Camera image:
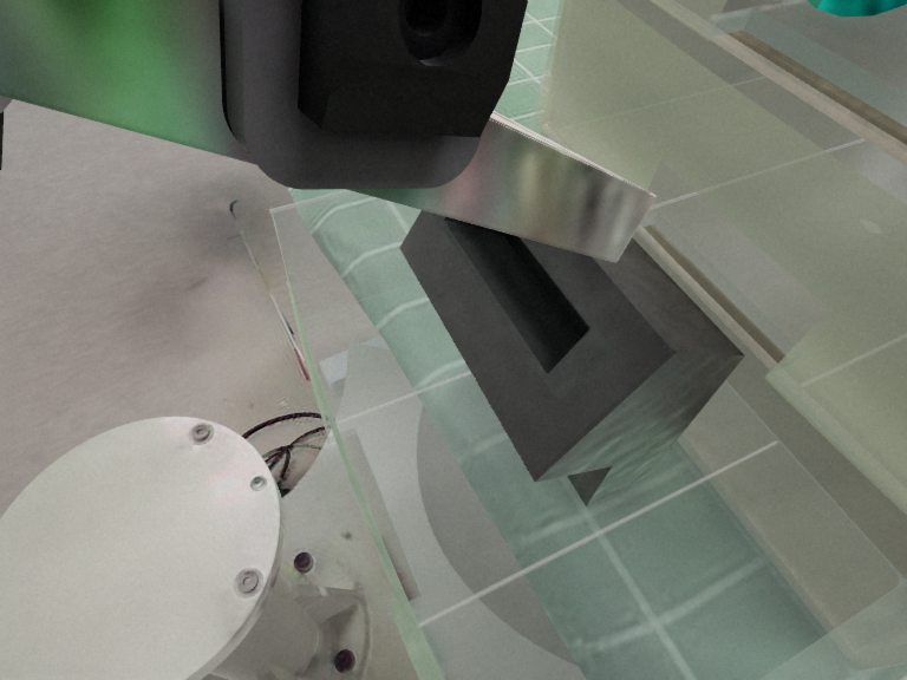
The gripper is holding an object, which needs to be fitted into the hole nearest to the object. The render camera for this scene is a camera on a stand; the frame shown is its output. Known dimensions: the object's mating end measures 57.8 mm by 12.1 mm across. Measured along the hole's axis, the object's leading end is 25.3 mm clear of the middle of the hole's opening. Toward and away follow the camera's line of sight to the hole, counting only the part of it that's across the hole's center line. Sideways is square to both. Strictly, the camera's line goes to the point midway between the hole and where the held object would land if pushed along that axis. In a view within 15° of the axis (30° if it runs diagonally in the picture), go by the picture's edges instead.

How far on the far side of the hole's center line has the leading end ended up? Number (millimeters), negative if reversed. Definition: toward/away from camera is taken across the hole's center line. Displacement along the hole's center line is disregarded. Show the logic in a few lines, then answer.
Leading end at (534, 169), hole at (506, 266)
Gap along the axis ≈ 25.3 mm
Pushed straight in, it lands at (606, 197)
Its miss has a component of 75.1 px towards the camera
Scale that way ≈ 3.07 px/mm
Offset = 75.1 / 3.07 = 24.5 mm
Answer: -24.5

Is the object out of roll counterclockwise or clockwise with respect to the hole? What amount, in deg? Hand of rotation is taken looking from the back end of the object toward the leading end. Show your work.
Across its leading end, its midline runs from (520, 197) to (549, 139)
Matched to the hole, that would run from (516, 194) to (553, 142)
So it's rolled about 13° counterclockwise
Answer: 13 deg counterclockwise

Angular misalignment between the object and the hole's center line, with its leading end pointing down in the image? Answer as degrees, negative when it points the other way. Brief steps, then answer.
Leading end at (534, 169)
50 mm back along its center line: (296, 70)
If it were straight, that would be at (295, 76)
The difference has a component of 5.5 px up in the image
At about 7.86 px/mm, that's 5.5 / 7.86 = 0.7 mm
Its back end leans asin(0.7 / 50) = 1° that way, so its leading end points down in the image
Answer: 1
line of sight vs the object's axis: 45 deg
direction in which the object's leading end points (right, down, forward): [0.75, 0.06, 0.66]
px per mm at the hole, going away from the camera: 2.7
